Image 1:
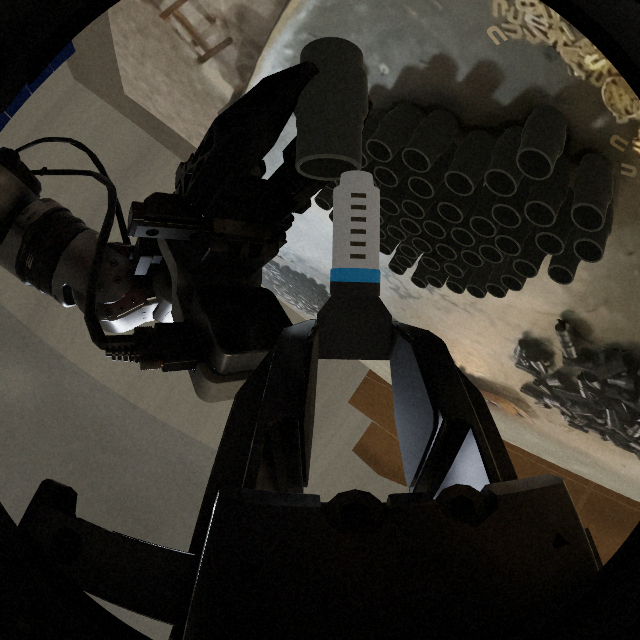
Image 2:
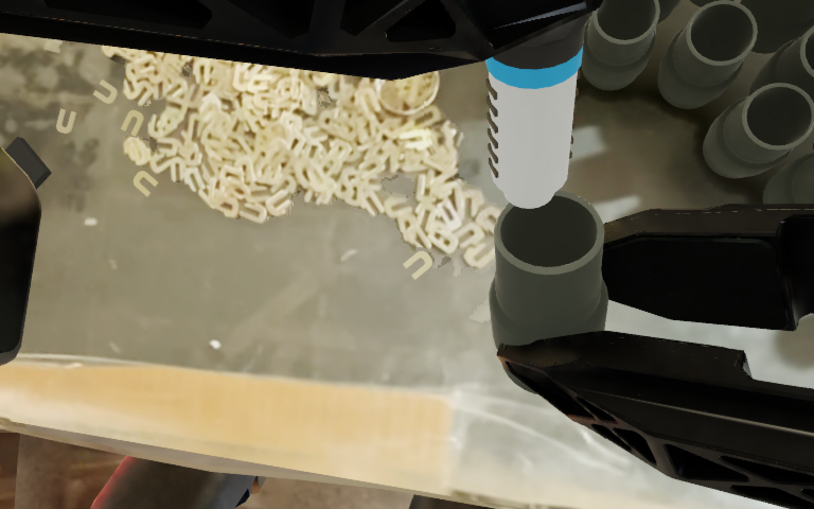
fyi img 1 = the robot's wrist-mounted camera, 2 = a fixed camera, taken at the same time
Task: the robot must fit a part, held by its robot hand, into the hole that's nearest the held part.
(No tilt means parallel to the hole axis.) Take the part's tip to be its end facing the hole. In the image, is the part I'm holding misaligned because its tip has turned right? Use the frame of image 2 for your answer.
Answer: No

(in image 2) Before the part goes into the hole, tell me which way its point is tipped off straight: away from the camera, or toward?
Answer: Toward

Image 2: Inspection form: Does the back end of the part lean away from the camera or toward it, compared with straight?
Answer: The back end leans 1.9° away from the camera.

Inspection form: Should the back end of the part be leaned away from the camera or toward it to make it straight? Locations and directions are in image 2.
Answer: The back end should be leaned 1.9° toward the camera.

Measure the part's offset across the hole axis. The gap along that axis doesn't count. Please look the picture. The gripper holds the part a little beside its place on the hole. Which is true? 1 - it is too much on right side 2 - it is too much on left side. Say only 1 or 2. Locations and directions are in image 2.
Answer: 2

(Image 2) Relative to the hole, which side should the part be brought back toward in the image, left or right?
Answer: Right

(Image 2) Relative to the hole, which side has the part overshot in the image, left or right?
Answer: Left

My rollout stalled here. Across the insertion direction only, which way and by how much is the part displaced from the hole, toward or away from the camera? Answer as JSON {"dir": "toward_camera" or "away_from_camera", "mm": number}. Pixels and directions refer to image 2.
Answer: {"dir": "away_from_camera", "mm": 8.4}

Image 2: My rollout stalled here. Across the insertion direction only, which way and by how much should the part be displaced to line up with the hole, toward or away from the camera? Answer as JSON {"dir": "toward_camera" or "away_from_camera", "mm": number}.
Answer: {"dir": "toward_camera", "mm": 8.4}

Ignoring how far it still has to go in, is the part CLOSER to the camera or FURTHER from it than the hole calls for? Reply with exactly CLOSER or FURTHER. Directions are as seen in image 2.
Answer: FURTHER
